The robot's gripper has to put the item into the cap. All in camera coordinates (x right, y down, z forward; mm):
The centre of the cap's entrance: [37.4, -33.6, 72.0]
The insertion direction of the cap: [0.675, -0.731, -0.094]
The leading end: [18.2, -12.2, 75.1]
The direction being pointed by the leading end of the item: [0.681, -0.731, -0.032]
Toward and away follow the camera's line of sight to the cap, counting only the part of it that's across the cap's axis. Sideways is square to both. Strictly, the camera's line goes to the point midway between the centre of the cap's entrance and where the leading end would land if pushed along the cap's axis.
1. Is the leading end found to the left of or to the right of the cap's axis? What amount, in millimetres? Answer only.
0 mm

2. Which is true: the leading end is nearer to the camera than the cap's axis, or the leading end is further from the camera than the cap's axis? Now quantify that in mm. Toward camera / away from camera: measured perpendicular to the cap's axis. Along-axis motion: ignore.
0 mm

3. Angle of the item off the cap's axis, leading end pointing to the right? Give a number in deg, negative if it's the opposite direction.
0

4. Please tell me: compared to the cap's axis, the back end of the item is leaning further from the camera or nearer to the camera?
Nearer
